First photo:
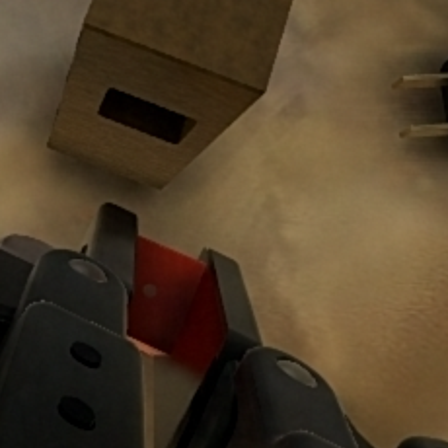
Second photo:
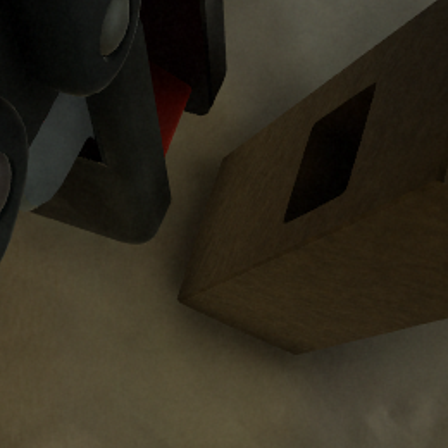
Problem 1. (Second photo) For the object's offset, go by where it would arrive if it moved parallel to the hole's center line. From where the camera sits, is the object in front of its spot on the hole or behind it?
in front

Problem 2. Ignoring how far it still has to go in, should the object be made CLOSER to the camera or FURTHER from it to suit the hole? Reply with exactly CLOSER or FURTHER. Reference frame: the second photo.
FURTHER

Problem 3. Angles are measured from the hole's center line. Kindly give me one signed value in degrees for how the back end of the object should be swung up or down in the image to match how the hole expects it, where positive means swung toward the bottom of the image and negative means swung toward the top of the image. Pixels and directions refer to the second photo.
+3.4°

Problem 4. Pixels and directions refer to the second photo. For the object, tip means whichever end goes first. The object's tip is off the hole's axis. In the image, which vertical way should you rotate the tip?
Up

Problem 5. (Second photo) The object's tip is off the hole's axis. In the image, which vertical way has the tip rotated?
Down

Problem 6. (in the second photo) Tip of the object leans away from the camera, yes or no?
No

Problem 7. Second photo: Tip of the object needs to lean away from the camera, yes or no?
Yes

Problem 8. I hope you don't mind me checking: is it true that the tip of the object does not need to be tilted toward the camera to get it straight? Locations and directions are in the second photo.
Yes

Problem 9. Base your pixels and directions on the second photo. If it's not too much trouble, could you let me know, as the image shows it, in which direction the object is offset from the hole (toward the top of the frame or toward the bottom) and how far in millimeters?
Toward the bottom of the frame, 11 mm

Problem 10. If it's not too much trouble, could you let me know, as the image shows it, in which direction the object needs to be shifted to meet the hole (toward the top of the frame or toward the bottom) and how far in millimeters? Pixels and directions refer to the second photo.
Toward the top of the frame, 11 mm

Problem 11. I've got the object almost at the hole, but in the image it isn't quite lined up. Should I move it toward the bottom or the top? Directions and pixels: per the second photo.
top
